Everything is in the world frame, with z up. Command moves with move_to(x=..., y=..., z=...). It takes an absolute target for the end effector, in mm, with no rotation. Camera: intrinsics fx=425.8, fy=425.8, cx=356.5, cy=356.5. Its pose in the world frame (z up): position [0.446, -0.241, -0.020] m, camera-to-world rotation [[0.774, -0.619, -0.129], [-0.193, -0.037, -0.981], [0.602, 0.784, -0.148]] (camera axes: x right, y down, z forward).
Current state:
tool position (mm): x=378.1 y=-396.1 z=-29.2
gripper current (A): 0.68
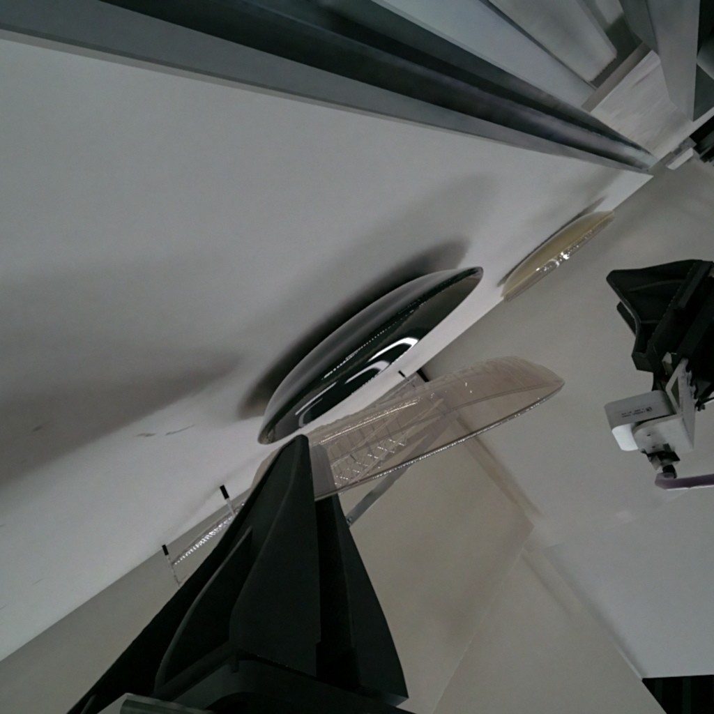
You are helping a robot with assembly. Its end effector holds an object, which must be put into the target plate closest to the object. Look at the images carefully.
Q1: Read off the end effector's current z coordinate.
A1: -29.2
